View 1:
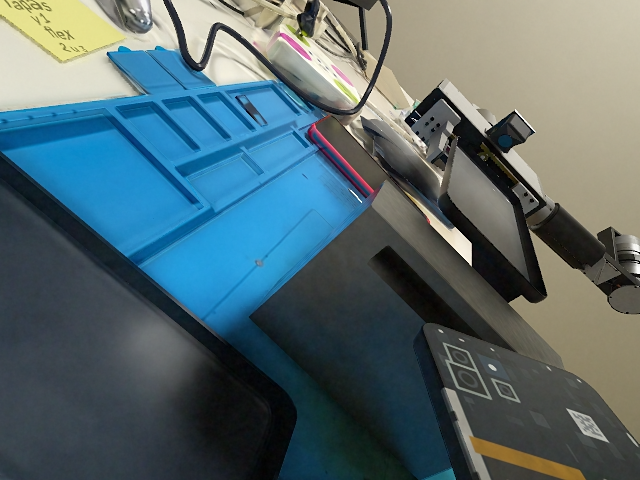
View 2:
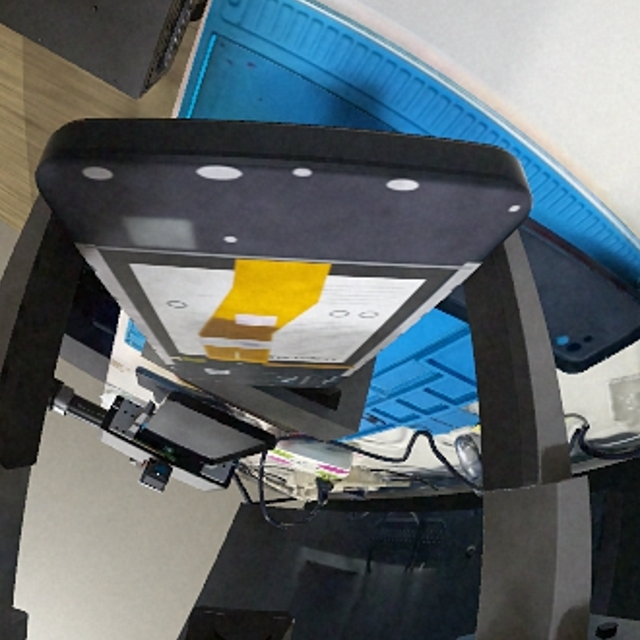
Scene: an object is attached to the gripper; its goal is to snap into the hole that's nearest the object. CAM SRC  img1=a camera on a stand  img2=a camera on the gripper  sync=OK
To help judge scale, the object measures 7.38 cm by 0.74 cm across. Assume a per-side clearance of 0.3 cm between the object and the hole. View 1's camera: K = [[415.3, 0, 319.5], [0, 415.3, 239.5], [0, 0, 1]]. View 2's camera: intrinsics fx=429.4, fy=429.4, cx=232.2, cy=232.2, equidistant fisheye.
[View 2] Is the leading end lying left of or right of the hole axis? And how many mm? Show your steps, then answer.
Leading end at (256, 377), hole at (277, 372)
Gap along the axis ≈ 20.6 mm
Pushed straight in, it lands at (242, 387)
Its miss has a component of 34.9 px left
Scale that way ≈ 1.81 px/mm
Offset = 34.9 / 1.81 = 19.3 mm
=> 19.3 mm left

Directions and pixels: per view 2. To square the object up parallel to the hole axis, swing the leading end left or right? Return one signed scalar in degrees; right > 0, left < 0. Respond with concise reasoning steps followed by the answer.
Leading end at (256, 377)
50 mm back along its center line: (260, 354)
If it were straight, that would be at (301, 344)
The difference has a component of 38.2 px left
At about 2.54 px/mm, that's 38.2 / 2.54 = 15.0 mm
Its back end leans asin(15.0 / 50) = 17° that way, so its leading end points right
=> -17

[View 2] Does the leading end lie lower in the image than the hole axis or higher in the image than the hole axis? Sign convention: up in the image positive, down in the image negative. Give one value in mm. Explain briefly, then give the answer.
Leading end at (256, 377), hole at (277, 372)
Gap along the axis ≈ 20.6 mm
Pushed straight in, it lands at (242, 387)
Its miss has a component of 16.5 px down in the image
Scale that way ≈ 1.83 px/mm
Offset = 16.5 / 1.83 = 9.0 mm
=> -9.0

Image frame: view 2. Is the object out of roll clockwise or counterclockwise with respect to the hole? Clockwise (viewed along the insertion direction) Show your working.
Across its leading end, its midline runs from (186, 372) to (325, 380)
Matched to the hole, that would run from (192, 351) to (321, 401)
So it's rolled about 19° counterclockwise
=> Counterclockwise

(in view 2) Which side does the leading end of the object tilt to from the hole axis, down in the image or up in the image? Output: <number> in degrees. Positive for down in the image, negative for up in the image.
-5

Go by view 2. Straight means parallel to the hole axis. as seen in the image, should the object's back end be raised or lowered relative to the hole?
it should be raised.
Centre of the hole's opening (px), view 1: (441, 318)
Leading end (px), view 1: (499, 355)
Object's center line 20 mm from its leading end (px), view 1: (523, 396)
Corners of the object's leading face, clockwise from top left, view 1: (426, 319), (577, 374), (564, 387), (416, 335)
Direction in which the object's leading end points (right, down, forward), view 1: [-0.01, -0.43, 0.90]
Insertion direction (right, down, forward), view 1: [0.30, -0.39, 0.87]
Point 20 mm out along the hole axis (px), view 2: (292, 362)
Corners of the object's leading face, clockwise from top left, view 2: (187, 364), (325, 372), (325, 388), (186, 379)
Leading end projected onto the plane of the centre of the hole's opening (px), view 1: (495, 323)

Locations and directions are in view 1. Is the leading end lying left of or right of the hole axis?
Right

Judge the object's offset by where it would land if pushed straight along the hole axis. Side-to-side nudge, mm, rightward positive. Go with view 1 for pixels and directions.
-21.3 mm
